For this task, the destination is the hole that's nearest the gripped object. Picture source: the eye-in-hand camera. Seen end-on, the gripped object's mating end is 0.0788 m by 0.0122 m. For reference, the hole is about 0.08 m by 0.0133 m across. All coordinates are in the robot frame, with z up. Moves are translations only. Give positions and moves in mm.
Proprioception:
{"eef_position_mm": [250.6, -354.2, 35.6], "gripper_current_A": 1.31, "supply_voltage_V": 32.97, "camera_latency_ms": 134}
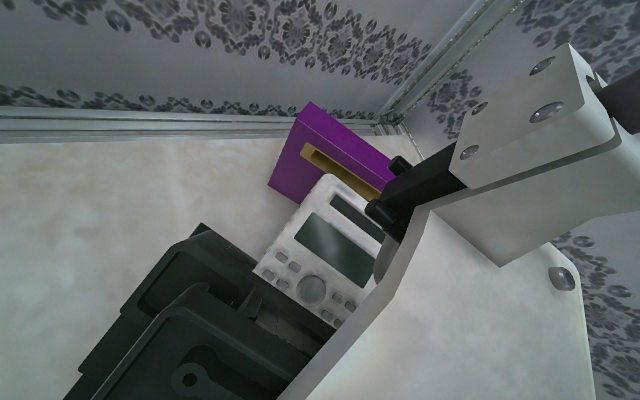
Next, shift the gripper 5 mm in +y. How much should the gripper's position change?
[0.0, 5.0, 0.0]
